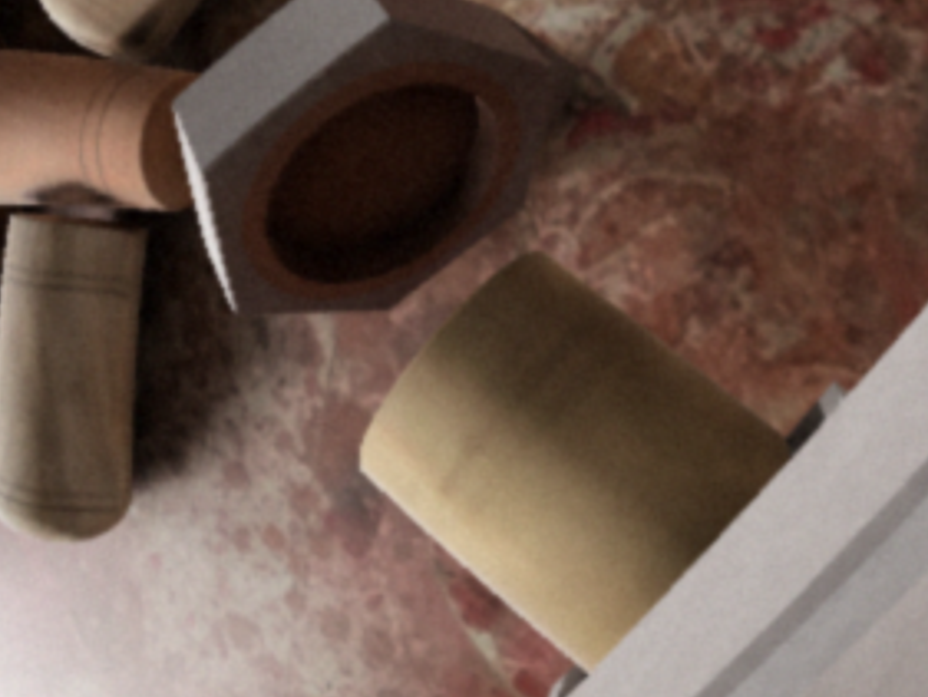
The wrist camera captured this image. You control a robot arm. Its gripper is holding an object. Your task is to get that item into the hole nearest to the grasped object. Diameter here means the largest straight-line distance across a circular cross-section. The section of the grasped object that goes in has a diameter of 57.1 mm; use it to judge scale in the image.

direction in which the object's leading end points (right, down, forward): [-0.77, -0.64, -0.05]
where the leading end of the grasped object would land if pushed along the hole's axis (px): [360, 209]
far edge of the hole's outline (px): [424, 254]
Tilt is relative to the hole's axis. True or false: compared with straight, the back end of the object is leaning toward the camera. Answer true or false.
false
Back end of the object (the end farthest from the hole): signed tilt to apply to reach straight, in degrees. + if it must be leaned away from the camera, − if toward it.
-17.2°
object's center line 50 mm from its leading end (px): [645, 522]
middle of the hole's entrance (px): [387, 190]
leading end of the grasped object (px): [451, 360]
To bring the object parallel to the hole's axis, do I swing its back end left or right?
left
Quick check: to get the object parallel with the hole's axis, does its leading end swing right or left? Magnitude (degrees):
right, 17.2 degrees
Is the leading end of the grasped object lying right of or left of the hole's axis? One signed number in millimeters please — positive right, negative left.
-7.2
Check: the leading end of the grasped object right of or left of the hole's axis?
left
